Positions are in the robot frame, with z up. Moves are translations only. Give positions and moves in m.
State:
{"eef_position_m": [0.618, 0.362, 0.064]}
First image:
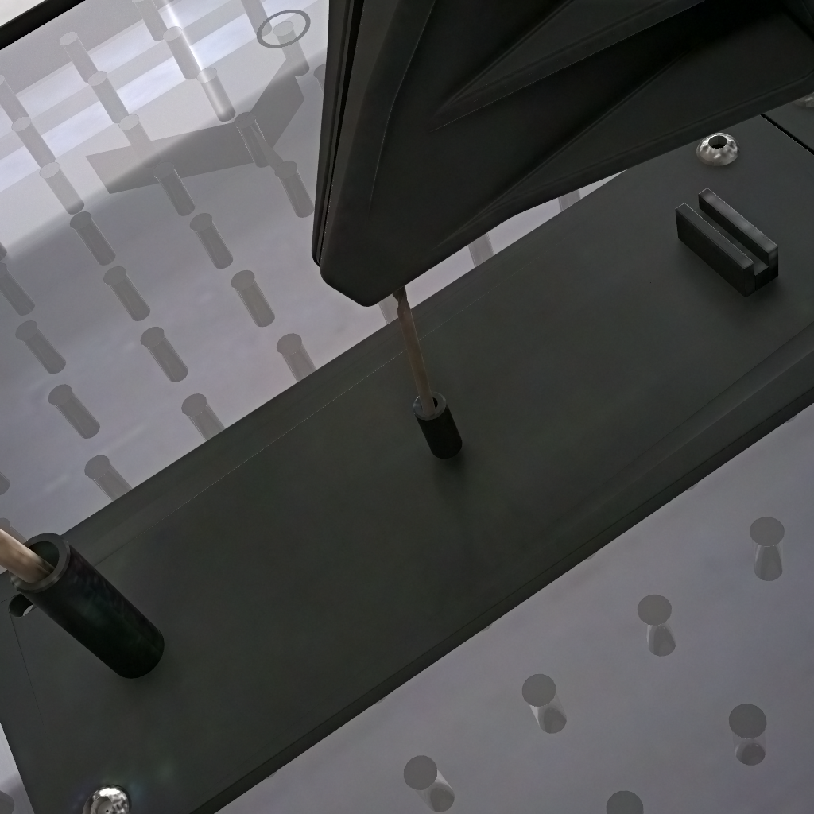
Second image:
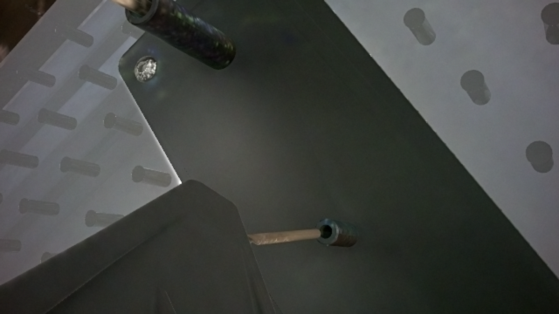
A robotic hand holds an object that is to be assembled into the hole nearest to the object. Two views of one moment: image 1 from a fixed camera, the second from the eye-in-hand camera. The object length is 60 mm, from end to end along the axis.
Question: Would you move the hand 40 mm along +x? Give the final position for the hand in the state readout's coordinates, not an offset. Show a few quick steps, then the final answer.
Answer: Now at [0.618, 0.362, 0.064]
Move by [0.040, 0.000, 0.000]
x: 0.618 + 0.040 = 0.658
y: 0.362 + 0.000 = 0.362
z: 0.064 + 0.000 = 0.064
So: [0.658, 0.362, 0.064]
